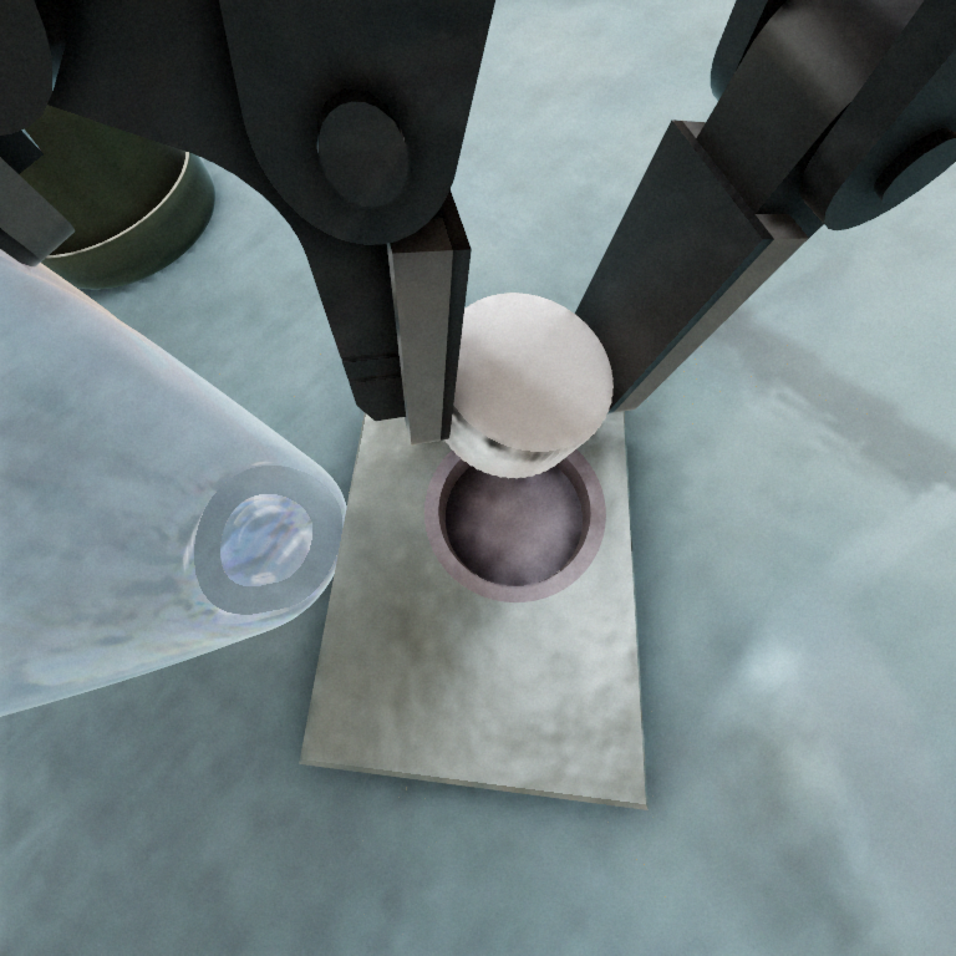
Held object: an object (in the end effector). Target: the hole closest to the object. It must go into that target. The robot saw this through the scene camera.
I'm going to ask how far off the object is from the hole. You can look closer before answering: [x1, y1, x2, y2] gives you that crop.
[350, 290, 770, 710]
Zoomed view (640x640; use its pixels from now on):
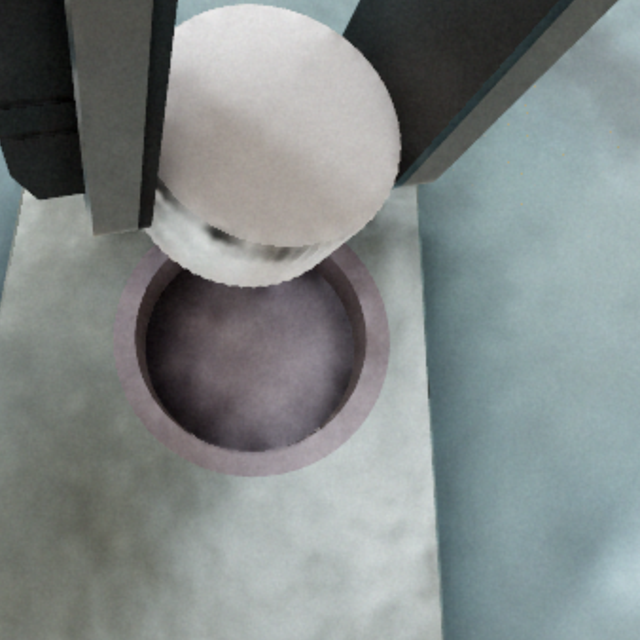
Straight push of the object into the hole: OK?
Not yet. Swing the object's top 14.7 deg left, pivoting on its bottom. Shift the object 18 mm toward the camera. Then push it straight in.
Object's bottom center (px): (239, 180)
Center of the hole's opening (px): (248, 331)
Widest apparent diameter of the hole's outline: 231 px
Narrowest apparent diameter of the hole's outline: 225 px
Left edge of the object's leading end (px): (126, 167)
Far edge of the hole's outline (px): (249, 225)
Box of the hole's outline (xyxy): [135, 225, 366, 450]
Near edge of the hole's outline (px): (247, 451)
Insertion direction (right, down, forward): [0.08, 0.30, 0.95]
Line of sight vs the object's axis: 30.5 deg
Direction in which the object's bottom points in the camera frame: [-0.17, 0.27, 0.95]
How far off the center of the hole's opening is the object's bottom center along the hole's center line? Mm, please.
Can't tell exactly from nearly end-on: about 12 to 23 mm. A side view would help.
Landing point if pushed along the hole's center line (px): (239, 225)
